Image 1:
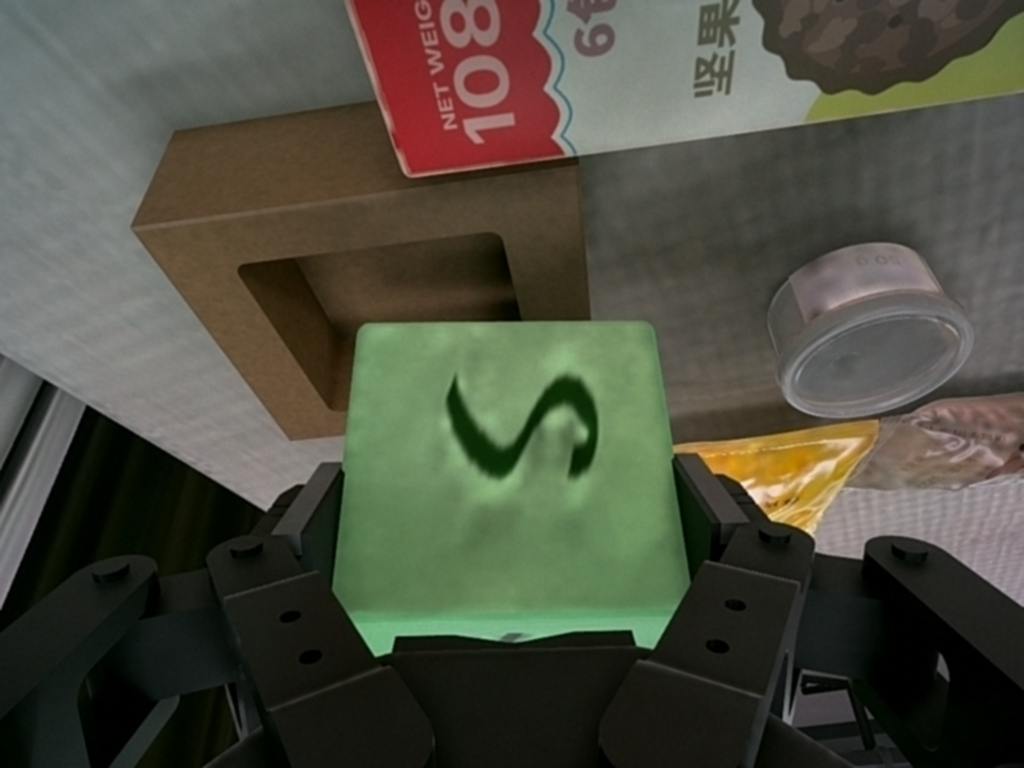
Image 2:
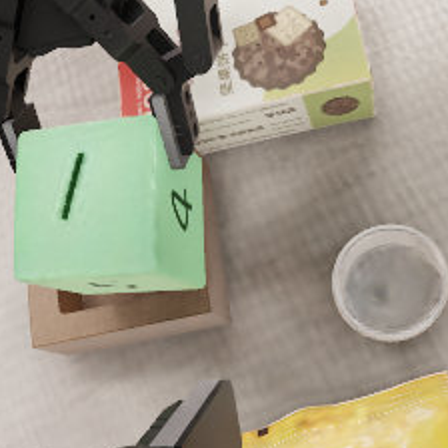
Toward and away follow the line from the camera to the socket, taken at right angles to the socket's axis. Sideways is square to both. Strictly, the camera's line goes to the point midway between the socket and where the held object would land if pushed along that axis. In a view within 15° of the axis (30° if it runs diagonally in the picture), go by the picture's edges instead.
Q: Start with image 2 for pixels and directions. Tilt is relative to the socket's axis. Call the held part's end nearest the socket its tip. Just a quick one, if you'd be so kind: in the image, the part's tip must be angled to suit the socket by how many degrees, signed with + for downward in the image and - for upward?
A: +5°

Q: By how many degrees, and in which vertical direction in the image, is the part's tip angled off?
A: 5° up

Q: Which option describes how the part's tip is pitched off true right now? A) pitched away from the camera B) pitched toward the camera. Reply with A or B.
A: A

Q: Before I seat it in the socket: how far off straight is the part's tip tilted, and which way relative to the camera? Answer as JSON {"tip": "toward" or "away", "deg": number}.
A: {"tip": "away", "deg": 3}

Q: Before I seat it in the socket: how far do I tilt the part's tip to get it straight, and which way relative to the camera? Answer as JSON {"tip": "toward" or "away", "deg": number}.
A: {"tip": "toward", "deg": 3}

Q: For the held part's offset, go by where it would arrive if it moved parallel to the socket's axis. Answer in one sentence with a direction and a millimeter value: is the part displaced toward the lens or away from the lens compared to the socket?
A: It is displaced 25.2 mm toward the lens.

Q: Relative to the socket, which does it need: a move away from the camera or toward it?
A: away

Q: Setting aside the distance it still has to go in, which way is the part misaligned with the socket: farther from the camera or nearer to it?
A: Nearer

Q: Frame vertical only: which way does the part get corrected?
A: Toward the bottom

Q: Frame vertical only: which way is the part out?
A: Toward the top

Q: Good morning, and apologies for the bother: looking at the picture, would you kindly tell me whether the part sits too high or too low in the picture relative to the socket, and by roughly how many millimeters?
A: Too high, by 18.3 mm

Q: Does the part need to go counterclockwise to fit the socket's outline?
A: Yes
